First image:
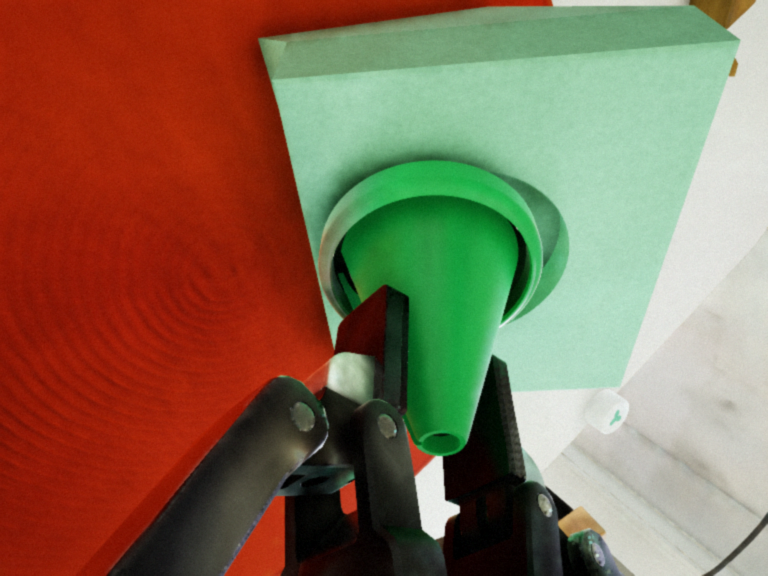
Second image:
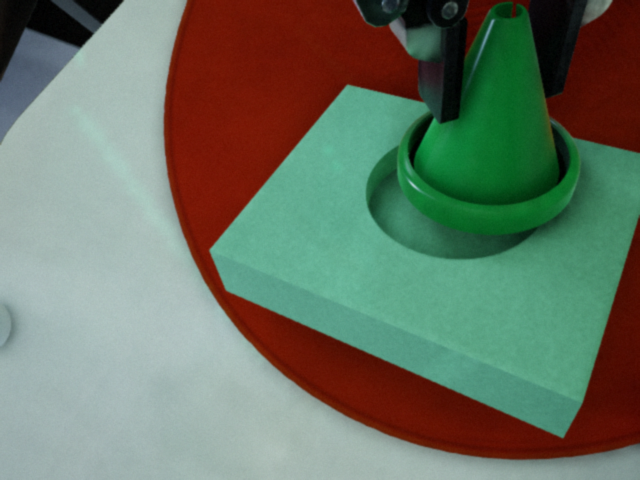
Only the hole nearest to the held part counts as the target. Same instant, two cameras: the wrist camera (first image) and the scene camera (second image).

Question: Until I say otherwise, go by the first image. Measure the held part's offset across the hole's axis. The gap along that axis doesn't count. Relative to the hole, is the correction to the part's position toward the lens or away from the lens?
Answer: Away from the lens
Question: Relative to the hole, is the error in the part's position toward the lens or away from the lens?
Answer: Toward the lens
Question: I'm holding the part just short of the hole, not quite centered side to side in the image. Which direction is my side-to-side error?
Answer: Leftward.
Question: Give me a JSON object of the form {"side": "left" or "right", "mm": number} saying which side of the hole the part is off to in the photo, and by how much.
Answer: {"side": "left", "mm": 10.0}
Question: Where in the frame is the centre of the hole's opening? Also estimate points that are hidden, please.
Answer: (459, 264)
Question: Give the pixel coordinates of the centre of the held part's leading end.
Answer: (428, 255)
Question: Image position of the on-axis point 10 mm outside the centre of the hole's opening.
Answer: (462, 283)
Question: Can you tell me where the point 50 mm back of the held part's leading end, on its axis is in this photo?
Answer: (436, 378)
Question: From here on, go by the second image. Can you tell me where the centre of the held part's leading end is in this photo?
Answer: (483, 170)
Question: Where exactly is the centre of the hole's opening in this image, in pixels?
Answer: (454, 189)
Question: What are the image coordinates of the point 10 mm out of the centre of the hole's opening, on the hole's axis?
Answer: (456, 171)
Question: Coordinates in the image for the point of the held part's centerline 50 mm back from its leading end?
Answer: (500, 63)
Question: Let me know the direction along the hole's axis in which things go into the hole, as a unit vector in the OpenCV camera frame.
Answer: [0.12, 0.64, 0.76]
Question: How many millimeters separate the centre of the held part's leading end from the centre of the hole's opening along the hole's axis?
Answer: 4.3 mm
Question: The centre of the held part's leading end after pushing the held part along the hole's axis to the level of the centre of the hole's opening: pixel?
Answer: (482, 178)
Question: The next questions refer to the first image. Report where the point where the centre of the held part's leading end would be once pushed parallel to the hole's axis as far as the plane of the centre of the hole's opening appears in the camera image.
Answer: (427, 247)
